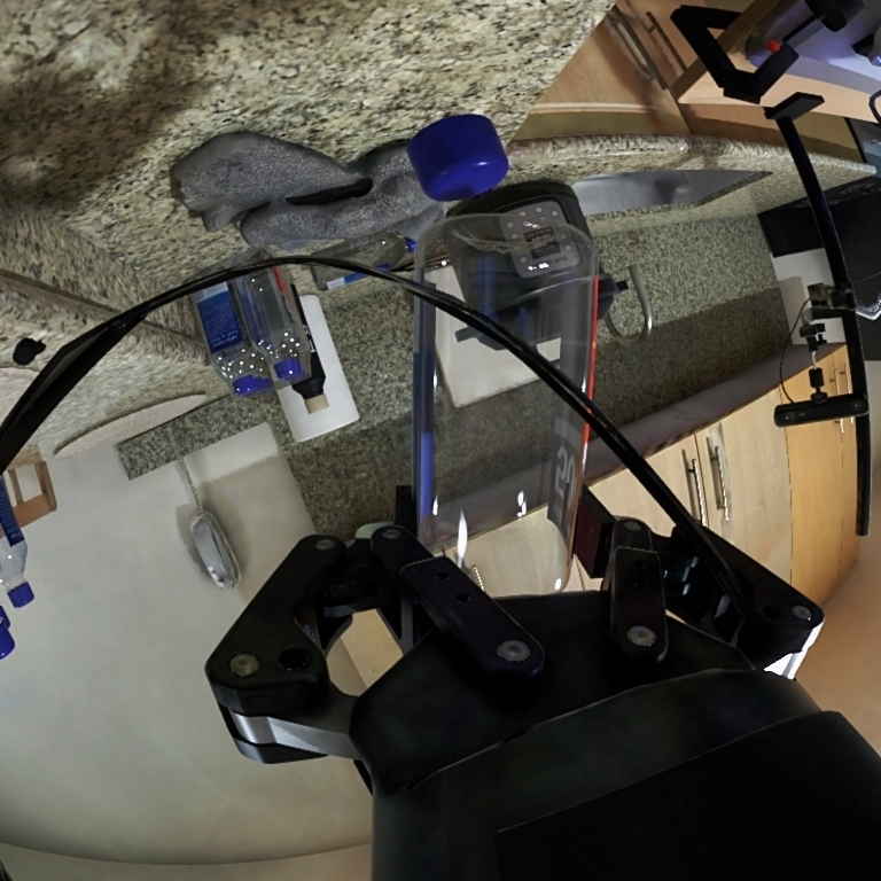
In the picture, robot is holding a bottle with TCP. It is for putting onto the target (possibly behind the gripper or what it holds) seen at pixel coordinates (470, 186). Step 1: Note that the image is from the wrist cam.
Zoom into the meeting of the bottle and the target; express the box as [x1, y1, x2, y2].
[370, 0, 770, 400]
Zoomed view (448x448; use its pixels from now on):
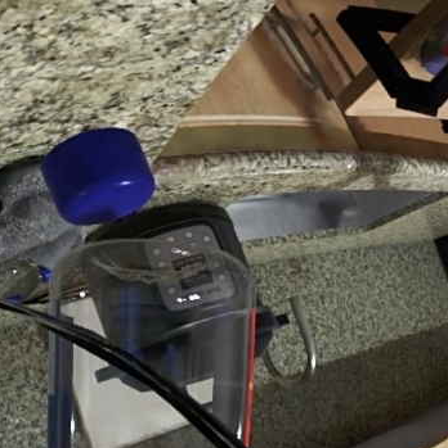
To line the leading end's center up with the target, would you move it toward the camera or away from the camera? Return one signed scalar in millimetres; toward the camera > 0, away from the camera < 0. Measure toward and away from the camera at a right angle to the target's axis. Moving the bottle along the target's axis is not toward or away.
+14.5
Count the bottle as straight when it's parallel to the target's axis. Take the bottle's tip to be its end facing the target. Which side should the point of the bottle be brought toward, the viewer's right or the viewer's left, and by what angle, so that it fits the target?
The viewer's left, 21°
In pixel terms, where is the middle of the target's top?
[111, 208]
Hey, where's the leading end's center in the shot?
[150, 257]
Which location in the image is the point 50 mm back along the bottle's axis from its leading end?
[146, 410]
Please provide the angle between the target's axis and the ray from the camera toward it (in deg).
69°
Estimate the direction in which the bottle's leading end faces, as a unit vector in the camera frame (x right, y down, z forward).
[0.02, -0.97, -0.24]
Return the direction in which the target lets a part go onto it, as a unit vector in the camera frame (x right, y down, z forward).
[-0.33, -0.93, -0.16]
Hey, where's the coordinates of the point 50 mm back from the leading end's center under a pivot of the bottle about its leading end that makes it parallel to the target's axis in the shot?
[202, 403]
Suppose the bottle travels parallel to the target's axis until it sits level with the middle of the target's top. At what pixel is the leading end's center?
[134, 216]
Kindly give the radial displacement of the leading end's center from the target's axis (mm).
15.5 mm
